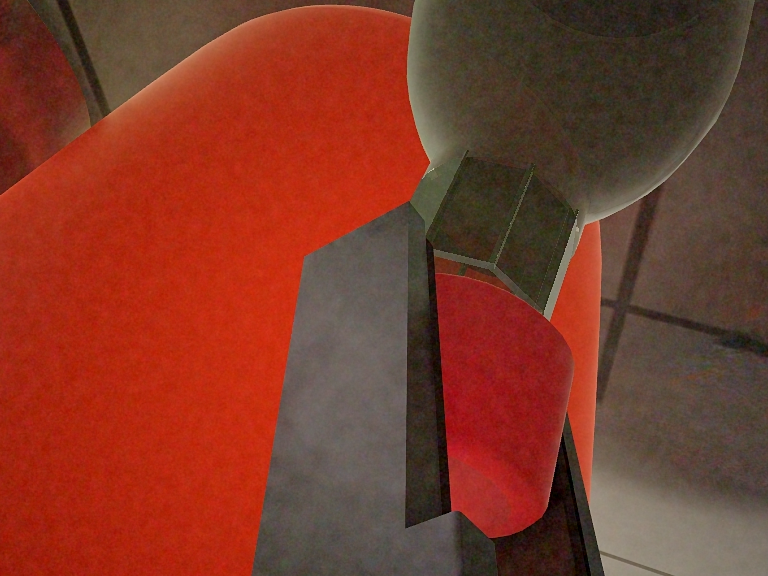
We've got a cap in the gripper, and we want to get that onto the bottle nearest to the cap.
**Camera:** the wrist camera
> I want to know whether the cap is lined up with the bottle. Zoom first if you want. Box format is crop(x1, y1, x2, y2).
crop(290, 80, 660, 450)
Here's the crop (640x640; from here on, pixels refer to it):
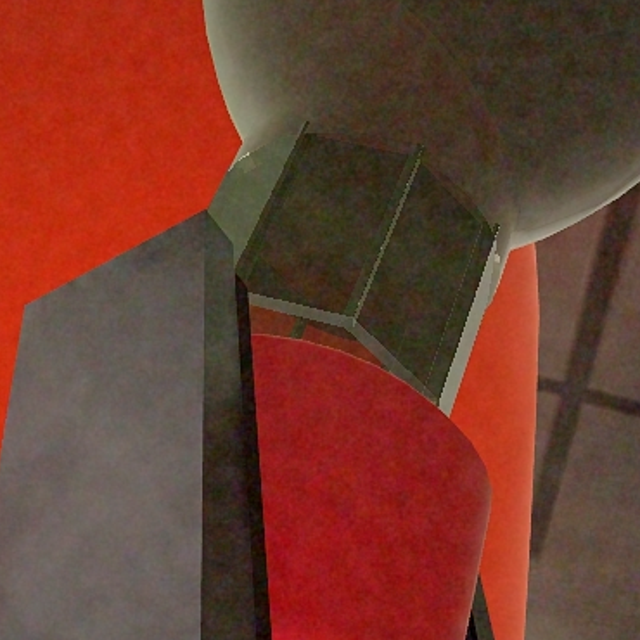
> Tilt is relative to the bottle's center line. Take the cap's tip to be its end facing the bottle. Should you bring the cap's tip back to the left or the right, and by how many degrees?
The right, 4.5°
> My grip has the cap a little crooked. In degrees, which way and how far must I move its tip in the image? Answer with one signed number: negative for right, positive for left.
-4.5°
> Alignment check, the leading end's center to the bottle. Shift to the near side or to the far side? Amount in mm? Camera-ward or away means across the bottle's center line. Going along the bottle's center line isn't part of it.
0 mm
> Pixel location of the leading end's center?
(296, 446)
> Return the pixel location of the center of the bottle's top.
(288, 400)
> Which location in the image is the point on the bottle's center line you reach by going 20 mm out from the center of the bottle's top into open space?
(203, 603)
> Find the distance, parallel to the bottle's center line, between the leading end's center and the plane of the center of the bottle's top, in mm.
4 mm
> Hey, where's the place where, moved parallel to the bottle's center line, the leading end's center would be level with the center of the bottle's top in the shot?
(312, 407)
